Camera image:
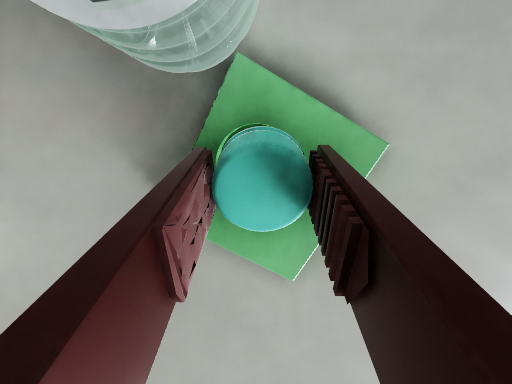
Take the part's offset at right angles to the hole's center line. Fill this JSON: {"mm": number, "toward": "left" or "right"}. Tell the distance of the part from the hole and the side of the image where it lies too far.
{"mm": 2.3, "toward": "right"}
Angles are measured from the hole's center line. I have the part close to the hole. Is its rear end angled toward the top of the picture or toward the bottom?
Bottom
